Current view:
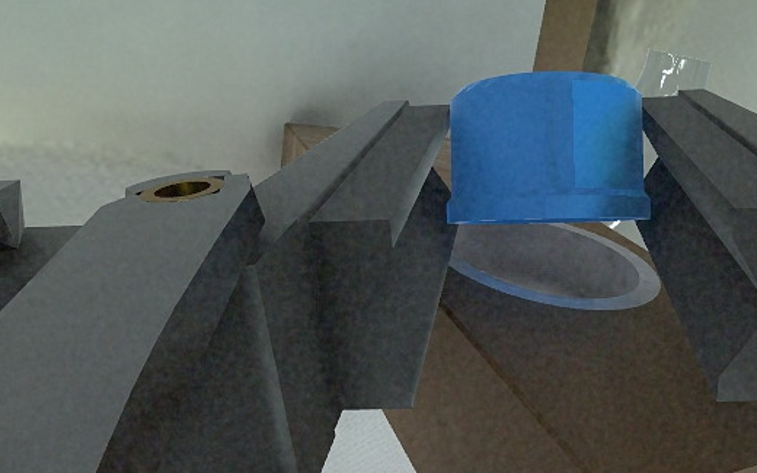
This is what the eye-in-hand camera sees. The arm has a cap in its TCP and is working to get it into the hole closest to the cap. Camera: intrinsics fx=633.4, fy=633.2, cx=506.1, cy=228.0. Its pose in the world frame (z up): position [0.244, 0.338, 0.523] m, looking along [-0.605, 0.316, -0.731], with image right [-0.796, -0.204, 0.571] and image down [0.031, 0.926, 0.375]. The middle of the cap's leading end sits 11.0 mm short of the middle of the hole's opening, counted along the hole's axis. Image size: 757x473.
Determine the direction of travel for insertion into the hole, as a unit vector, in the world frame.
[0.00, 1.00, 0.00]
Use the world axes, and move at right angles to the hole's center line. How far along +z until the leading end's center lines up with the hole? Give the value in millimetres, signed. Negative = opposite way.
-10.5
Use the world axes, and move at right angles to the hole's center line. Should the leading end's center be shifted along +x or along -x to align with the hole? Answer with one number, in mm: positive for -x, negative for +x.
10.8
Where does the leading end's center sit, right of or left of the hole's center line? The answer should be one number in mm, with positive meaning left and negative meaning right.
0.6
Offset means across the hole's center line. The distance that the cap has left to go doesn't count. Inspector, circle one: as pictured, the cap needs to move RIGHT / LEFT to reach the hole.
Right
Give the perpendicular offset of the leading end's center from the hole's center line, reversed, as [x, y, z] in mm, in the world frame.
[-10.8, 0.0, -10.5]
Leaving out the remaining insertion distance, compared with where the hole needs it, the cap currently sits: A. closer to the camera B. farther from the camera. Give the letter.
A
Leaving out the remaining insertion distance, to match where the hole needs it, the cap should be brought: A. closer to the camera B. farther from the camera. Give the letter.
B
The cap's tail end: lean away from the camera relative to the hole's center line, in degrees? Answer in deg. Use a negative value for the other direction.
18
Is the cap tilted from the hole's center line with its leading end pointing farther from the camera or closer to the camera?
Closer
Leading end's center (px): [547, 221]
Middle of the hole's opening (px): [543, 253]
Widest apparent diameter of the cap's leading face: 204 px
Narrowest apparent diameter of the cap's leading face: 5 px
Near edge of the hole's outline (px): [534, 291]
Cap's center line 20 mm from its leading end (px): [545, 98]
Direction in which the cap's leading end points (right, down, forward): [0.02, 1.00, -0.01]
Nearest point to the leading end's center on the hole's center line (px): [556, 199]
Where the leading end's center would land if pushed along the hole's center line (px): [533, 281]
